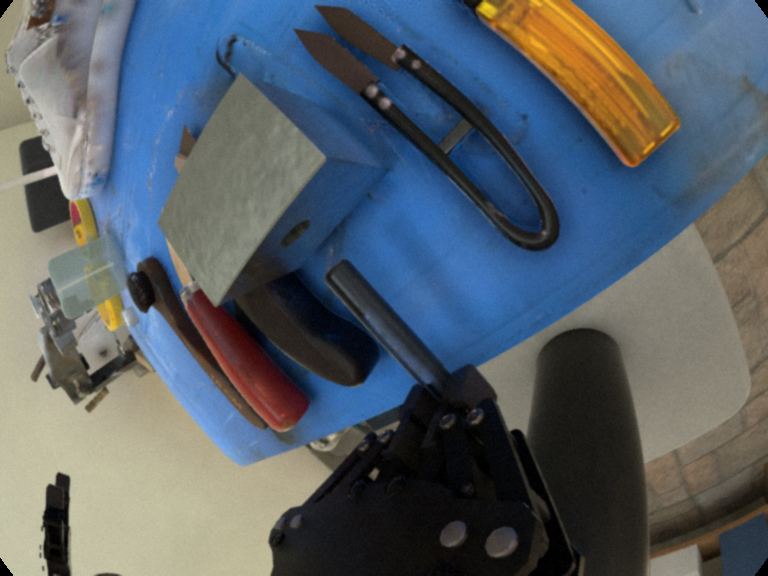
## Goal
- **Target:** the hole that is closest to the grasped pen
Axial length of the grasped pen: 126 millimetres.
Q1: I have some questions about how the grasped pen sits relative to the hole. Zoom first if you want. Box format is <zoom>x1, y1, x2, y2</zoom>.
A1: <zoom>270, 210, 440, 380</zoom>
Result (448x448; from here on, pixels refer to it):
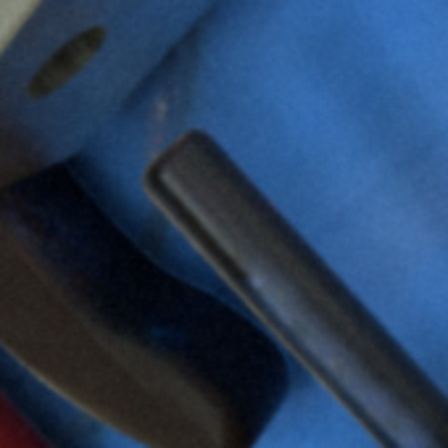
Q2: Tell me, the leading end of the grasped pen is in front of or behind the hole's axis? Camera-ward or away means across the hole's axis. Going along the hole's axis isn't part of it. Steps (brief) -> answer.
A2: Leading end at (167, 148), hole at (67, 62)
Gap along the axis ≈ 14.1 mm
Pushed straight in, it lands at (92, 64)
Its miss has a component of 17.3 px away from the viewer
Scale that way ≈ 2.3 px/mm
Offset = 17.3 / 2.3 = 7.5 mm
=> Behind
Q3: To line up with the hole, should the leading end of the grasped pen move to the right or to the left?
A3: Left
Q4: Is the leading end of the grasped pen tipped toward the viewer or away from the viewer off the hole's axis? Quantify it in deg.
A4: Toward, 7 degrees
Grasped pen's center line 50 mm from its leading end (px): (427, 434)
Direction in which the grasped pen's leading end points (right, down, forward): [-0.66, -0.74, -0.14]
